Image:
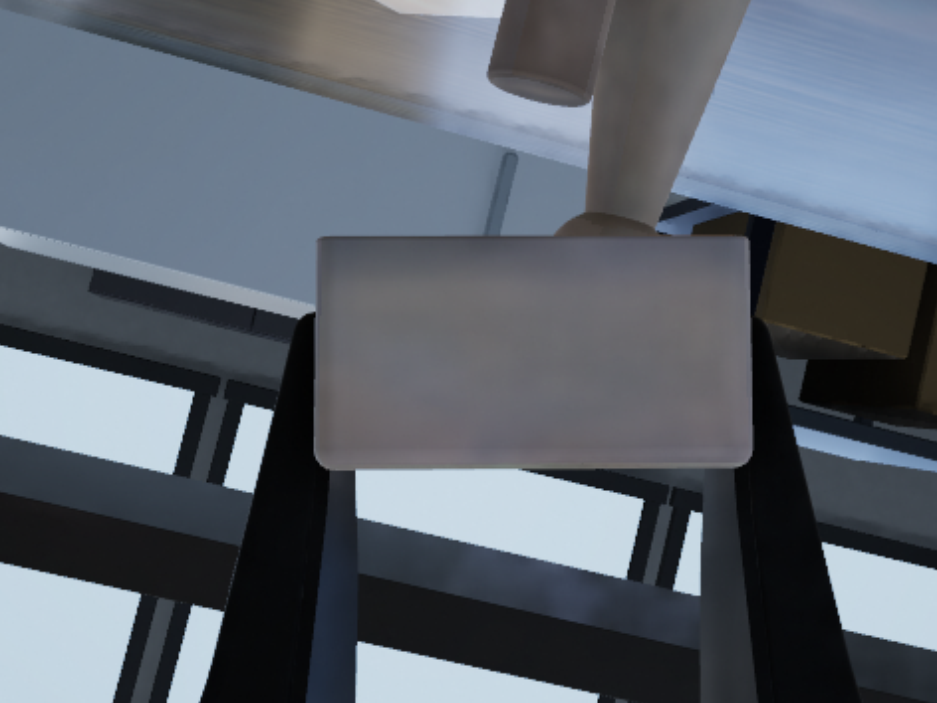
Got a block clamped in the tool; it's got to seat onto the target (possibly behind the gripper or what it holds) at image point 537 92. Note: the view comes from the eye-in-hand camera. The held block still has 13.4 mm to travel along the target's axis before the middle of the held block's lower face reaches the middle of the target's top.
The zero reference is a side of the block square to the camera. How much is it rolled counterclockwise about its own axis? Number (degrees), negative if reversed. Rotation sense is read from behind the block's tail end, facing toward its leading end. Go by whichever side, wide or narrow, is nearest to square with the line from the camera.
-1

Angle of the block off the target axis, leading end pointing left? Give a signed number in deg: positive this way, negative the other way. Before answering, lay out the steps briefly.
Leading end at x=531, y=255
10 mm back along its center line: x=531, y=387
If it were straight, that would be at x=500, y=383
The difference has a component of 31.7 px right
At about 13.18 px/mm, that's 31.7 / 13.18 = 2.4 mm
Its tail end leans asin(2.4 / 10) = 14° that way, so its leading end points left
So: +14

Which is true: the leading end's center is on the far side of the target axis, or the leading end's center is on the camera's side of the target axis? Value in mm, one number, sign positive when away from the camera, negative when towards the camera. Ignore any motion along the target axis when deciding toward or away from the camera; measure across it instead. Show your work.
Leading end at x=531, y=255, target at x=537, y=92
Gap along the axis ≈ 13.4 mm
Pushed straight on, it lands at x=571, y=88
Its miss has a component of 12.1 px towards the camera
Scale that way ≈ 2.67 px/mm
Offset = 12.1 / 2.67 = 4.5 mm
So: -4.5

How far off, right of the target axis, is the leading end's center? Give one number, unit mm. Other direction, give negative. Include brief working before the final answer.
Leading end at x=531, y=255, target at x=537, y=92
Gap along the axis ≈ 13.4 mm
Pushed straight on, it lands at x=571, y=88
Its miss has a component of 32.7 px right
Scale that way ≈ 12.69 px/mm
Offset = 32.7 / 12.69 = 2.6 mm
So: +2.6

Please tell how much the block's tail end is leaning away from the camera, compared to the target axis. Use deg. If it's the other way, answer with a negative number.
0

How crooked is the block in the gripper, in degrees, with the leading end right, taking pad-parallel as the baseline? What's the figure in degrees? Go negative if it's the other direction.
0
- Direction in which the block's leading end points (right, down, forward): [-0.01, -1.00, 0.10]
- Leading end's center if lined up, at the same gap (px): x=497, y=254
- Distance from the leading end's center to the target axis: 5.2 mm
